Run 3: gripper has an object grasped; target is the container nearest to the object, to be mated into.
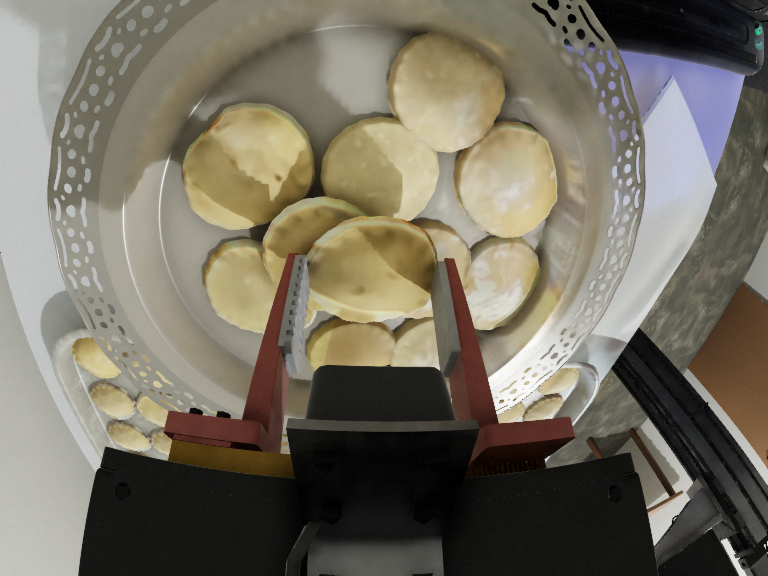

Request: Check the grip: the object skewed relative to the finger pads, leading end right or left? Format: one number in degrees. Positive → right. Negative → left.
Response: 0
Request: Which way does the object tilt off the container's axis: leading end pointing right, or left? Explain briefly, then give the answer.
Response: Leading end at (369, 273)
10 mm back along its center line: (369, 287)
If it were straight, that would be at (373, 287)
The difference has a component of 3.5 px left
At about 2.61 px/mm, that's 3.5 / 2.61 = 1.3 mm
Its back end leans asin(1.3 / 10) = 7° that way, so its leading end points right
Answer: Right
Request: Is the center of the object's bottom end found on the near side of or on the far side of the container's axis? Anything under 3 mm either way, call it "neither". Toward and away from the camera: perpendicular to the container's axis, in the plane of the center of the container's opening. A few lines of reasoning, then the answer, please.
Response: Leading end at (369, 273), container at (366, 262)
Gap along the axis ≈ 6.7 mm
Pushed straight in, it lands at (367, 265)
Its miss has a component of 3.3 px to the far side
Scale that way ≈ 2.06 px/mm
Offset = 3.3 / 2.06 = 1.6 mm
Answer: neither
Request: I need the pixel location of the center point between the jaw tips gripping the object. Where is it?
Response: (370, 274)
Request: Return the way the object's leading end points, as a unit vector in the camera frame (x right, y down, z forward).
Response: [-0.04, -0.56, 0.83]
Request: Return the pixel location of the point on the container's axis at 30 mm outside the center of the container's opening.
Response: (377, 303)
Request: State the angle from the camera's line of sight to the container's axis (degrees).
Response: 30°
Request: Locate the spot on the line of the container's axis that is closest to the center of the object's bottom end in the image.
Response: (368, 270)
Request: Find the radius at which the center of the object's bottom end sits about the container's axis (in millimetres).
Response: 1.6 mm
